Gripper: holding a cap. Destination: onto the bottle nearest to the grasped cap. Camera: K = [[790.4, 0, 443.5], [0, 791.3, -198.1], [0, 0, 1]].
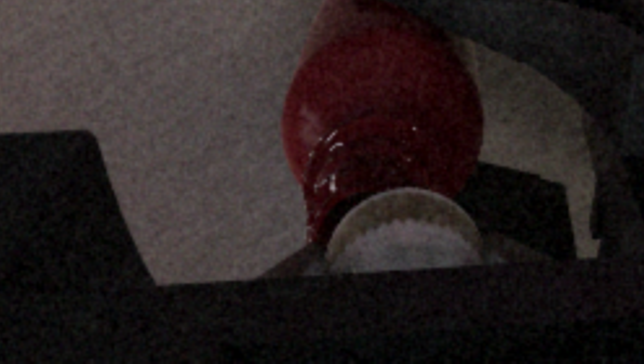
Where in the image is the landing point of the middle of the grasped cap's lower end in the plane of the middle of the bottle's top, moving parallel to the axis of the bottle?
[406, 226]
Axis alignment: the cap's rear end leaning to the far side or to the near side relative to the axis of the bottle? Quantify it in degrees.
near side, 2°
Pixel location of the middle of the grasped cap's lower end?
[405, 265]
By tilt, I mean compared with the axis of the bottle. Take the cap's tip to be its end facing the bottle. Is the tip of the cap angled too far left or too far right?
Too far left
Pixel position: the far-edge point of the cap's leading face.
[399, 343]
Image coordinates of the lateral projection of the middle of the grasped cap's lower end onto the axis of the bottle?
[366, 282]
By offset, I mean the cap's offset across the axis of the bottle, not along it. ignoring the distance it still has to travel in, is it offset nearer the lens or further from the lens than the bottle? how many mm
nearer the lens, 3.8 mm
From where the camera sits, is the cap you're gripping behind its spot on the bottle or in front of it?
In front
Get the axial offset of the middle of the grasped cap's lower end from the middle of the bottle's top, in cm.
1.20 cm
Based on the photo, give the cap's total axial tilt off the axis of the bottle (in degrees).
4°
